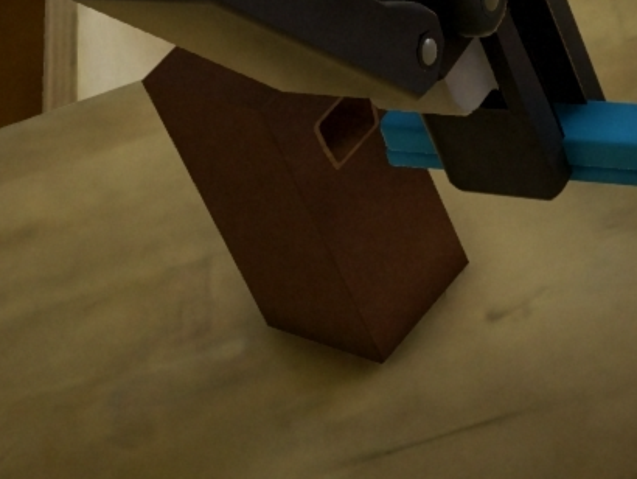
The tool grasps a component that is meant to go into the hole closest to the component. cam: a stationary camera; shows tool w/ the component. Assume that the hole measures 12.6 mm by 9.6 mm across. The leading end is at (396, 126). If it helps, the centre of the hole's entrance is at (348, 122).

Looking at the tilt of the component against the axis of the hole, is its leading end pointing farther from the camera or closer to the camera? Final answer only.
Closer

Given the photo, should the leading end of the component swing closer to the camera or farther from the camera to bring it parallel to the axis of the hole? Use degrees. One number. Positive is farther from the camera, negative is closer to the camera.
7.2

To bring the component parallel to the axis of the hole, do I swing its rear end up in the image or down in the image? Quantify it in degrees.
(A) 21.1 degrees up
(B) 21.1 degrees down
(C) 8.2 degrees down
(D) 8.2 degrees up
C

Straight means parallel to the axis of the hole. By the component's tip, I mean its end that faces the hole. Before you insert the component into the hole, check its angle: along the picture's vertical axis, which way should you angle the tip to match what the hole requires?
Up

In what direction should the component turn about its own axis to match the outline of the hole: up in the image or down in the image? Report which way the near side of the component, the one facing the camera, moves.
Down

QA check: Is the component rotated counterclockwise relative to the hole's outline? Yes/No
No

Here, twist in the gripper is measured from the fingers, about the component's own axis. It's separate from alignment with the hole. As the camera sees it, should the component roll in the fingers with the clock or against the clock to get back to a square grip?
against the clock

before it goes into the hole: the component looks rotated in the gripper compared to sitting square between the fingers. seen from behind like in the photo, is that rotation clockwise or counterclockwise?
clockwise
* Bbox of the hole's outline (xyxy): [319, 81, 374, 160]
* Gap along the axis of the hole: 8.0 mm

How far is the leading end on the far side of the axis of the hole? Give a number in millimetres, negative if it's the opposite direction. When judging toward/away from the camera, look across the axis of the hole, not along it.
3.3

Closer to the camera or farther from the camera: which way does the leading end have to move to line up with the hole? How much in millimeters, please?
Closer, 3.3 mm
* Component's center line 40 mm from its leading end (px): (602, 142)
